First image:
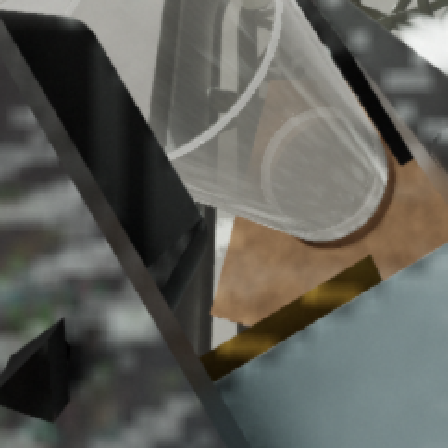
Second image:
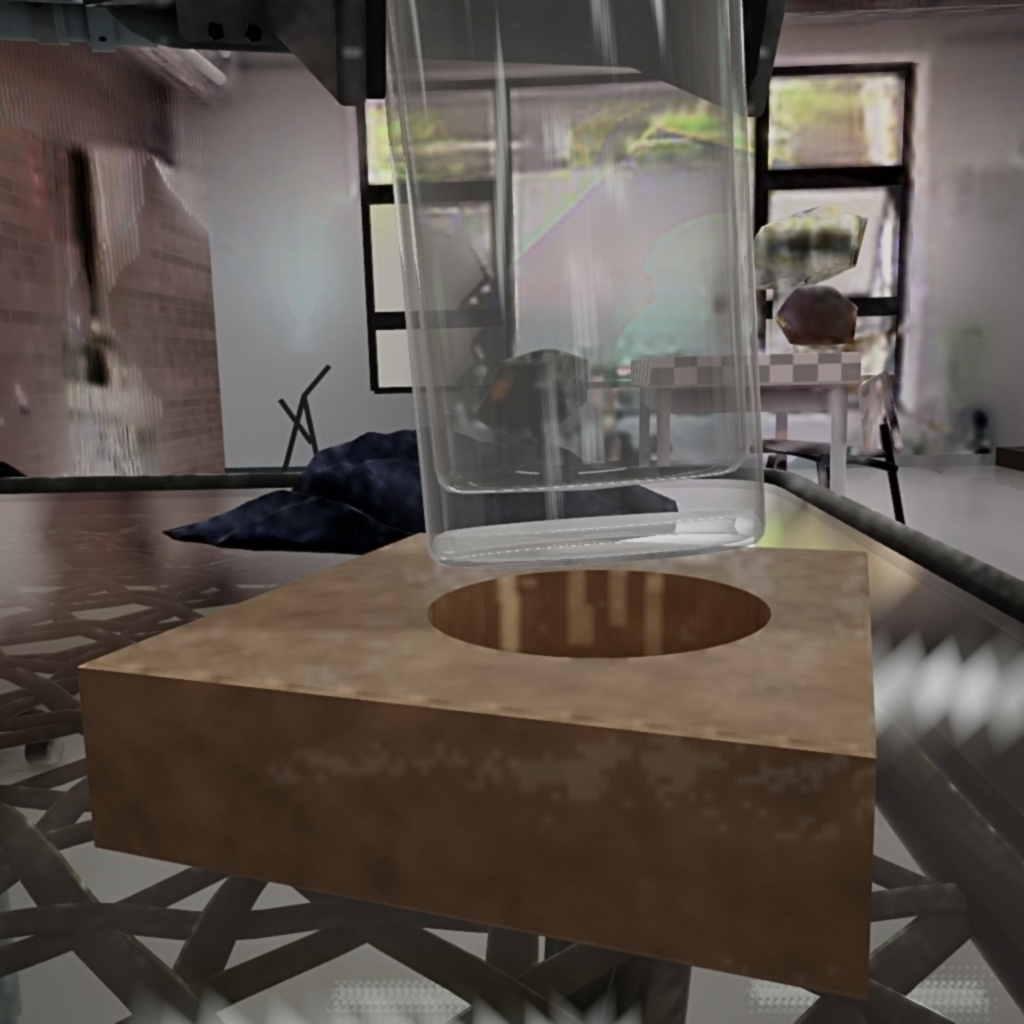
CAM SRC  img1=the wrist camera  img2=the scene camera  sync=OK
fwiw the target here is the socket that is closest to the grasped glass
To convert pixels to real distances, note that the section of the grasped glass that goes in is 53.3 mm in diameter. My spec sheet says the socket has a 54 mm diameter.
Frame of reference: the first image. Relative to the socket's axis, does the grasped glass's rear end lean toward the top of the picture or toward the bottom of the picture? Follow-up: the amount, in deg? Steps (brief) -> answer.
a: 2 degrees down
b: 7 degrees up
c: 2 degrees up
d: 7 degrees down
Leading end at (322, 171)
50 mm back along its center line: (277, 133)
If it were straight, that would be at (268, 117)
The difference has a component of 17.6 px toward the bottom of the picture
At about 2.78 px/mm, that's 17.6 / 2.78 = 6.3 mm
Its rear end leans asin(6.3 / 50) = 7° that way, so its leading end points toward the top of the picture
Answer: d

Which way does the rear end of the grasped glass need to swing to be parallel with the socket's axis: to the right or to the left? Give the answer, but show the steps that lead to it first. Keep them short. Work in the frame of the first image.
Leading end at (322, 171)
50 mm back along its center line: (277, 133)
If it were straight, that would be at (268, 117)
The difference has a component of 8.9 px to the right
At about 2.83 px/mm, that's 8.9 / 2.83 = 3.1 mm
Its rear end leans asin(3.1 / 50) = 4° that way, so its leading end points to the left
Answer: left
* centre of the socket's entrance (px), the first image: (330, 179)
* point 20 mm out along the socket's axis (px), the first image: (312, 161)
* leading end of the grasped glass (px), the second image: (595, 552)
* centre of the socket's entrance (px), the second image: (596, 606)
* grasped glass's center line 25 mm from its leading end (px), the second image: (584, 395)
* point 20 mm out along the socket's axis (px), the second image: (594, 482)
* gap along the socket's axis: 8.8 mm
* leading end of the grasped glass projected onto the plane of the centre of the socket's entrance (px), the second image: (595, 606)
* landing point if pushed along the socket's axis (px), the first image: (330, 178)
